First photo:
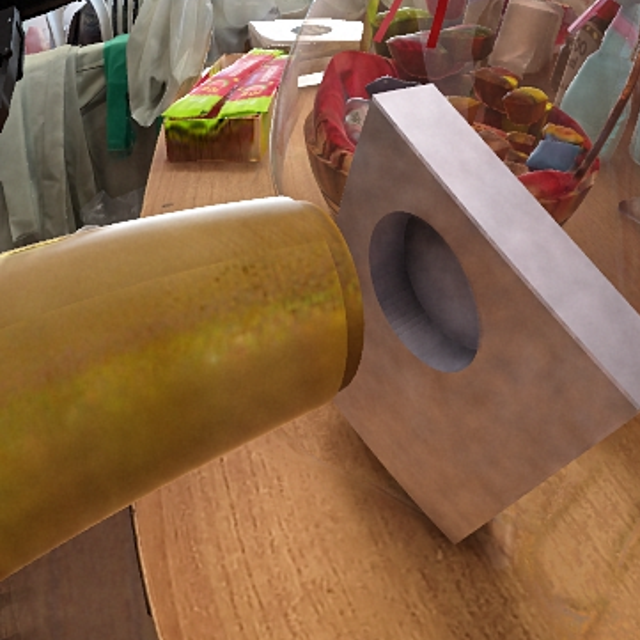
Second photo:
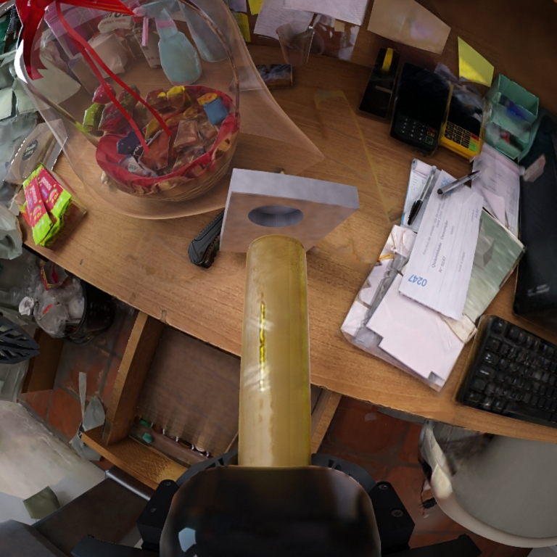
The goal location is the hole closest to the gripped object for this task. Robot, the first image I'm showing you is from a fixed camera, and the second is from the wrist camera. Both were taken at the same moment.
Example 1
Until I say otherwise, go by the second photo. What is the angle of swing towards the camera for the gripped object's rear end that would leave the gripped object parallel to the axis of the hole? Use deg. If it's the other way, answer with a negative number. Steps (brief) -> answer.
If it were straight, the gripped object would be seen about 73° from end-on
It's seen about 58° from end-on
Its rear end leans 73 - 58 = 15° closer to the camera, so its leading end points farther from the camera
Answer: -15
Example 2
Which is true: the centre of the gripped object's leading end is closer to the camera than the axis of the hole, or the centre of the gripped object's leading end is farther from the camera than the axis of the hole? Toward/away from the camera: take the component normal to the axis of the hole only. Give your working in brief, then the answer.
The second photo: leading end at [276, 250], hole at [275, 216]
The first photo: leading end at [307, 299], hole at [418, 295]
Let g be the gap along the axis, d the offset away from the second photo's camera, and s the offset to the right in the second photo
s ≈ 0.4 mm
In the second photo it looks 24.3 mm out along the axis: 0.91 g + 0.41 d = 24.3
In the first photo it looks -11.0 mm across the axis (down is positive): 0.59 d + 0.8 s = -11.0
Solving: g = 35.3 mm, d = -19.2 mm
Answer: closer
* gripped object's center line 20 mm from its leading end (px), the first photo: [225, 324]
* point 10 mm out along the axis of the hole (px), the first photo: [390, 311]
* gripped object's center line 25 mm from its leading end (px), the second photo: [276, 280]
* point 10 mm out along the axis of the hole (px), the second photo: [275, 228]
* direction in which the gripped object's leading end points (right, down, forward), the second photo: [0.01, -0.90, 0.44]
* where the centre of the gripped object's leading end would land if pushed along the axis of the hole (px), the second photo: [276, 207]
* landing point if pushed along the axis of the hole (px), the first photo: [428, 239]
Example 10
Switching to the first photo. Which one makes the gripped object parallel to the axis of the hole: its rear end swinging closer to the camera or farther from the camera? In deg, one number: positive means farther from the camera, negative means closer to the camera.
11
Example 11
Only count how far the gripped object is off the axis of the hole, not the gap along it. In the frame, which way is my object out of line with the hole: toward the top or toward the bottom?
top
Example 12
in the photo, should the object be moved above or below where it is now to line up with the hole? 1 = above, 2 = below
2
